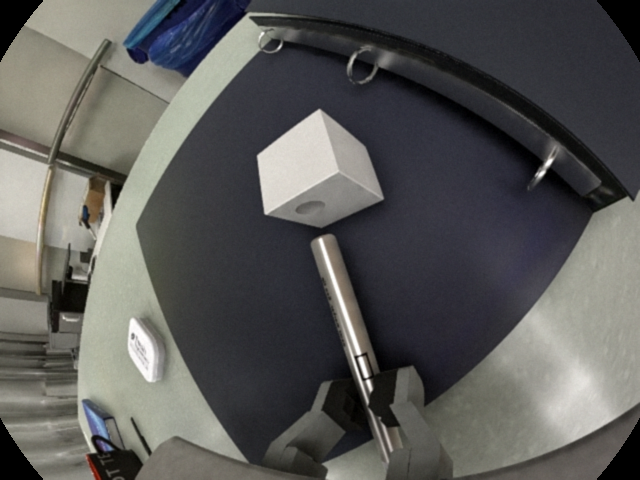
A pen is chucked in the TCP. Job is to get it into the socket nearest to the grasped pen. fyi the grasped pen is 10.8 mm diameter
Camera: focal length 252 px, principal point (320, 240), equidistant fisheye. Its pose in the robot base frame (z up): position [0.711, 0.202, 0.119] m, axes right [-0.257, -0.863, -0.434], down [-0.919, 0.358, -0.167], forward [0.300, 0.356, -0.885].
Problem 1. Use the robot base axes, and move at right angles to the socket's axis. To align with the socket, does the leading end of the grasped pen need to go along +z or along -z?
+z
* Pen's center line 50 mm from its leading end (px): (360, 355)
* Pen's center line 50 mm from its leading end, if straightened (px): (349, 358)

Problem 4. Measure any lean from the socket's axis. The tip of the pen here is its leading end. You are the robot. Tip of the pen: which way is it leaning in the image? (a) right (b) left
b

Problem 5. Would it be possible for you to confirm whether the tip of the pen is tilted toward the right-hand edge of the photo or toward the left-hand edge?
It is tilted toward the left-hand edge.
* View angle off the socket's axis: 66°

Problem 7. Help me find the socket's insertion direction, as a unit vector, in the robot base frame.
[1.00, -0.05, 0.00]
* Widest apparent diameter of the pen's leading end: 26 px
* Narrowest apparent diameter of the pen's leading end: 7 px
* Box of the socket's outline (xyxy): [295, 200, 325, 214]

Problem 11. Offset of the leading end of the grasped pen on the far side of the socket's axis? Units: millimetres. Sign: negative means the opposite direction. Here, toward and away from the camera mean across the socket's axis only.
4.3

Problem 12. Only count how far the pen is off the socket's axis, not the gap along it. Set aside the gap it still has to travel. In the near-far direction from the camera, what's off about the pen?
It's too far from the camera.
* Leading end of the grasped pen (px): (322, 238)
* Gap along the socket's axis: 13.0 mm
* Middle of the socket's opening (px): (310, 207)

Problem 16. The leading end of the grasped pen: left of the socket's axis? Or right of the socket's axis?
Right

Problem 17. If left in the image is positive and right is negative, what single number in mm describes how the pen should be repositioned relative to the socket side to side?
+2.0 mm

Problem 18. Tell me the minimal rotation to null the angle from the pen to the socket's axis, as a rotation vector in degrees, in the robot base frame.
[0, 2, -5]

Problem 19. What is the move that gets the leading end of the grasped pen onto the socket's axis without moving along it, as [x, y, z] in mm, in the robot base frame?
[0.0, 0.2, 4.7]
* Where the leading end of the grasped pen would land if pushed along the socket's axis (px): (315, 210)
